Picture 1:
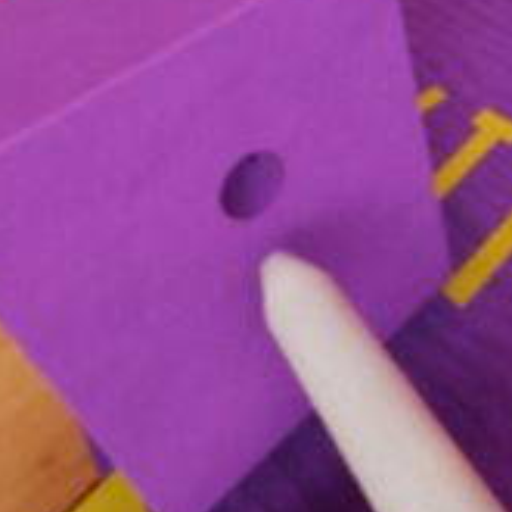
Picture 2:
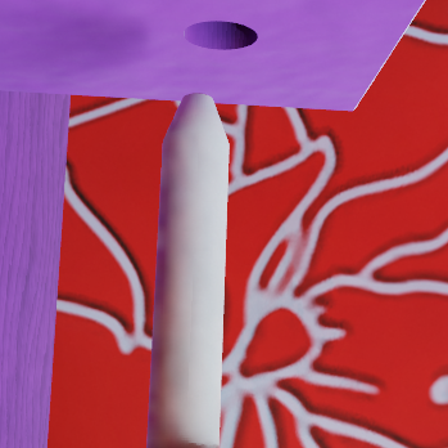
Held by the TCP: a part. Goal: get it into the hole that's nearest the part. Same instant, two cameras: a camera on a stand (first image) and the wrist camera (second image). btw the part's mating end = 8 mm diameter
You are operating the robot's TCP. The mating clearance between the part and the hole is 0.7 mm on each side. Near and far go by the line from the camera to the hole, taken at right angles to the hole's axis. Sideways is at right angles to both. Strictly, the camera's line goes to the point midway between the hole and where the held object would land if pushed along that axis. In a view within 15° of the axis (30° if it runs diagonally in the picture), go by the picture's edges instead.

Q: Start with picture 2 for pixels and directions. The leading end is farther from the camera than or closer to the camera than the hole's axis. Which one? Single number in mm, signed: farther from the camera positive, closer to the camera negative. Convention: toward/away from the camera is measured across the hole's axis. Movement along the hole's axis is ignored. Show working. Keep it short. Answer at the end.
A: Picture 2: leading end at (197, 98), hole at (220, 35)
Picture 1: leading end at (275, 264), hole at (254, 185)
Let g be the gap along the axis, d the offset away from picture 2's camera, and s the offset to the right in picture 2
s ≈ -2.4 mm
In picture 2 it looks 7.4 mm out along the axis: 0.93 g + 0.37 d = 7.4
In picture 1 it looks 4.6 mm across the axis (down is positive): -0.96 d - 0.28 s = 4.6
Solving: g = 9.6 mm, d = -4.1 mm
Answer: -4.1
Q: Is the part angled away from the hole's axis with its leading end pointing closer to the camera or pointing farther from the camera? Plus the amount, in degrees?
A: 7° farther
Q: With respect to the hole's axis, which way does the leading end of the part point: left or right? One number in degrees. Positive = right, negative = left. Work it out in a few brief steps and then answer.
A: Leading end at (197, 98)
30 mm back along its center line: (187, 342)
If it were straight, that would be at (185, 346)
The difference has a component of 2.0 px right
At about 8.66 px/mm, that's 2.0 / 8.66 = 0.2 mm
Its back end leans asin(0.2 / 30) = 0° that way
Answer: 0
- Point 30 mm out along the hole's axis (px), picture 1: (429, 352)
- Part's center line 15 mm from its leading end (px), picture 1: (345, 370)
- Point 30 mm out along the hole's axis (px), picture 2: (209, 271)
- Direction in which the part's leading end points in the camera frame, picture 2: [0.04, -0.97, 0.24]
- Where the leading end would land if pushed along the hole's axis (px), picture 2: (201, 22)
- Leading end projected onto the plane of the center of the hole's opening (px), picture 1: (233, 218)
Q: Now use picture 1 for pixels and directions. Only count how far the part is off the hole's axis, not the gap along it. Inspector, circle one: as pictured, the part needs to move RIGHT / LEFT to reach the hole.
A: Right
